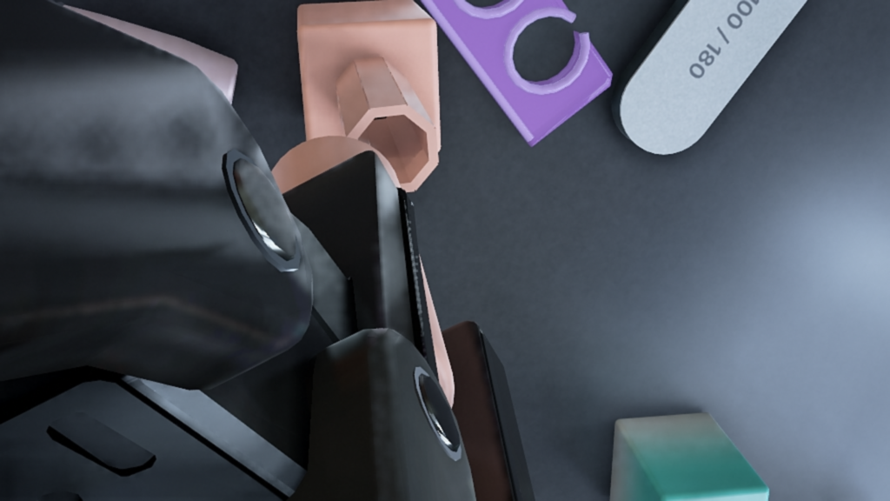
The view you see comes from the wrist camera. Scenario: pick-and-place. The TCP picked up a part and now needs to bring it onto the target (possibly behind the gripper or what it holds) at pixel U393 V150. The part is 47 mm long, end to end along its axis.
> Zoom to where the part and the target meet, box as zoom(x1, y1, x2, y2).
zoom(100, 0, 510, 410)
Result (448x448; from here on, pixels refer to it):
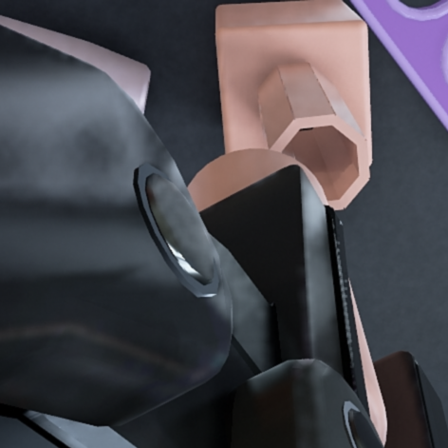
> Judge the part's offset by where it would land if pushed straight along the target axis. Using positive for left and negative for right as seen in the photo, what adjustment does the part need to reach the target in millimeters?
-9.5 mm
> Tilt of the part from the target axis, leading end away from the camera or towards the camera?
towards
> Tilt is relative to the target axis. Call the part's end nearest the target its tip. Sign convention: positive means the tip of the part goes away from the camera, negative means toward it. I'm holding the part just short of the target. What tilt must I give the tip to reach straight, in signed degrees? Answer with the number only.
6
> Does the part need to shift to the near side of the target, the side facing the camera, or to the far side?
near
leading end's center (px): [255, 219]
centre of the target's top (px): [320, 164]
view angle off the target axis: 15 degrees
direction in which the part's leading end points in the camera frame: [-0.16, -0.43, 0.89]
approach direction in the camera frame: [-0.14, -0.34, 0.93]
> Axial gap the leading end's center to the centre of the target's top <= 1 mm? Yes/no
no
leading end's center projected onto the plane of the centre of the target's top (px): [252, 193]
